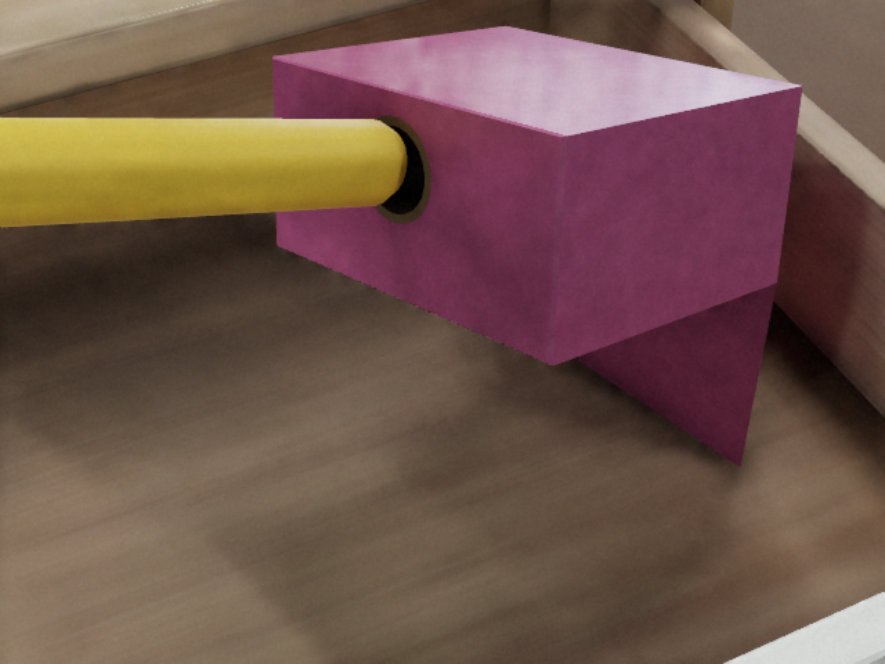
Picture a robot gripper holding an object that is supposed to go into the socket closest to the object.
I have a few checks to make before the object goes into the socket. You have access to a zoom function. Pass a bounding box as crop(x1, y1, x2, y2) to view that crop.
crop(60, 20, 440, 400)
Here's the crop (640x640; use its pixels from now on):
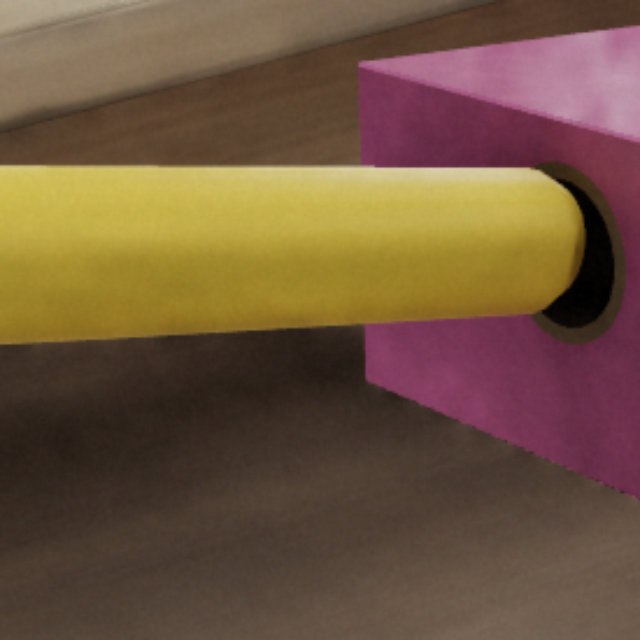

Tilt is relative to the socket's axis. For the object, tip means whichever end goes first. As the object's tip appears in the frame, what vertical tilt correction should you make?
Tip tilted up

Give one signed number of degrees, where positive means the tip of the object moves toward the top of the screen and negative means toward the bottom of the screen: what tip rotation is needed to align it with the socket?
8

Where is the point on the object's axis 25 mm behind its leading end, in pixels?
(342, 245)

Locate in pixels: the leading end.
(548, 239)

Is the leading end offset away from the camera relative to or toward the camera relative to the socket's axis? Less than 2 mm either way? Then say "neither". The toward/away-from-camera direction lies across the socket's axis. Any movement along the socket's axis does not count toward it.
neither

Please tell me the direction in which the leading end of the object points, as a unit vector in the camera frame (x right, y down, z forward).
[0.74, -0.11, 0.66]

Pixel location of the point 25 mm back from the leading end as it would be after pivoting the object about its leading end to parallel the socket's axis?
(343, 281)

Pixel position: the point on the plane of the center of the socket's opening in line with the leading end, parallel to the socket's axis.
(558, 237)

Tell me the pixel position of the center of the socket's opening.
(563, 254)

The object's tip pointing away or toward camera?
away

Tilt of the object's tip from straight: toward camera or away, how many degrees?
Away, 2°

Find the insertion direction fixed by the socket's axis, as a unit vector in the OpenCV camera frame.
[0.74, -0.24, 0.63]
